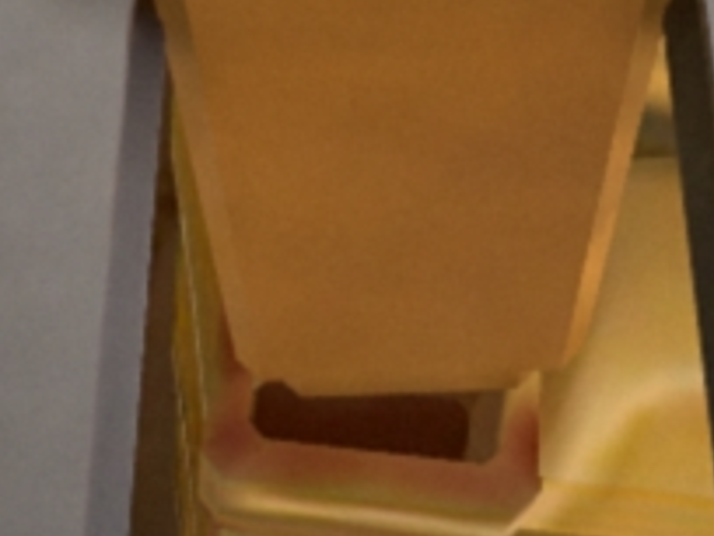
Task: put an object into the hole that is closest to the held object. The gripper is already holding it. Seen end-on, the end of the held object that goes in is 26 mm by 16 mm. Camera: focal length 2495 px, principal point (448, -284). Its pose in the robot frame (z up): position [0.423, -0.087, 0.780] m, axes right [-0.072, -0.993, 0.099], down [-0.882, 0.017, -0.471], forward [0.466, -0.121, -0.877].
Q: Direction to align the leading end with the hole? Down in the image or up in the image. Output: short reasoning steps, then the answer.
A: Leading end at (407, 316), hole at (382, 371)
Gap along the axis ≈ 6.4 mm
Pushed straight in, it lands at (402, 331)
Its miss has a component of 40.2 px up in the image
Scale that way ≈ 9.36 px/mm
Offset = 40.2 / 9.36 = 4.3 mm
Final answer: down
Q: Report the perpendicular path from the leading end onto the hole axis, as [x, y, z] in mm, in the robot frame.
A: [-4.1, 2.4, 0.0]
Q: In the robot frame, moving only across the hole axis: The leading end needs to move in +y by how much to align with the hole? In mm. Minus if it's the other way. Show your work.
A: Move right ≈ -2.1 mm, along [-0.07, -1.00, 0.00]
Move down in the image ≈ 4.3 mm, along [-1.00, 0.07, 0.00]
y: -2.1 × -1.0 + 4.3 × 0.07 = 2.4 mm
Final answer: 2.4
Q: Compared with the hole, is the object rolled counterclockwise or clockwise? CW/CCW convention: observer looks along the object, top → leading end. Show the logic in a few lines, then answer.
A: Across its leading end, its midline runs from (283, 320) to (530, 311)
Matched to the hole, that would run from (284, 304) to (530, 328)
So it's rolled about 8° counterclockwise
Final answer: counterclockwise
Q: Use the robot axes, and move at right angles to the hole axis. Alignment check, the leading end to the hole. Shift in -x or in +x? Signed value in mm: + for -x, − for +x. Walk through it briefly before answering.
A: Move right ≈ -2.1 mm, along [-0.07, -1.00, 0.00]
Move down in the image ≈ 4.3 mm, along [-1.00, 0.07, 0.00]
x: -2.1 × -0.07 + 4.3 × -1.0 = -4.2 mm
Final answer: 4.2
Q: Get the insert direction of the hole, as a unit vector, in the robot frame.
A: [0.00, 0.00, -1.00]
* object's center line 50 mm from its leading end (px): (408, 163)
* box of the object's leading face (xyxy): [282, 237, 534, 397]
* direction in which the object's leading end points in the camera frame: [-0.02, 0.48, 0.88]
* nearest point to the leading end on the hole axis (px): (387, 356)
